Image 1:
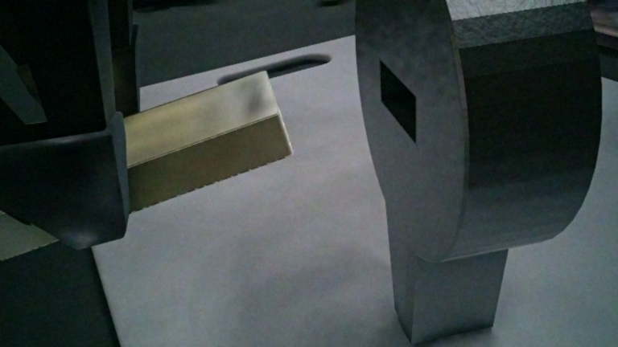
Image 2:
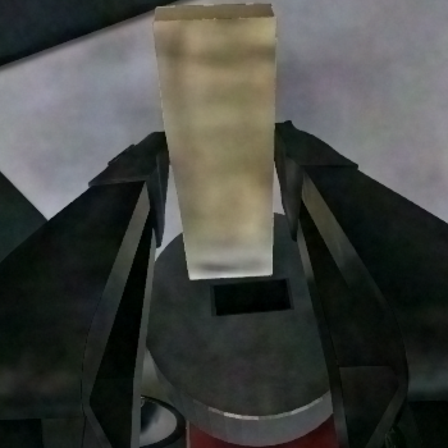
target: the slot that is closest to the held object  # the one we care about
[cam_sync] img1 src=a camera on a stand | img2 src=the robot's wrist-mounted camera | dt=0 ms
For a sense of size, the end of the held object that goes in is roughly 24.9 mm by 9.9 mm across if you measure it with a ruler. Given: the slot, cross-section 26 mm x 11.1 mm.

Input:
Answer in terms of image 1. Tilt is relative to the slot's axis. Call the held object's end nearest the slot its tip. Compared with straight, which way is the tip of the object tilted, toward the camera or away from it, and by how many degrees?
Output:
Toward the camera, 5°

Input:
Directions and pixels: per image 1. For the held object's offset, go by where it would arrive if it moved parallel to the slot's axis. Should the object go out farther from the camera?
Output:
Yes

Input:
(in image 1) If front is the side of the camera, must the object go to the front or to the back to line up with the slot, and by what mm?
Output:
To the back, 8.0 mm.

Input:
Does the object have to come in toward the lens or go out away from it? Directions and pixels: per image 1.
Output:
out

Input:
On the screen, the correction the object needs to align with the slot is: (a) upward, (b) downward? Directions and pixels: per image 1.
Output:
(b) downward

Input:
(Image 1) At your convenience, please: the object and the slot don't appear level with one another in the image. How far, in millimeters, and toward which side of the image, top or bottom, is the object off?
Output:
Toward the top, 1.9 mm

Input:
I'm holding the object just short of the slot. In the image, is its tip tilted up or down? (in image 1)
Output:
Up

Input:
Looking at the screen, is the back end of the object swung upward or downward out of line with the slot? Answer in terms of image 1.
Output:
downward
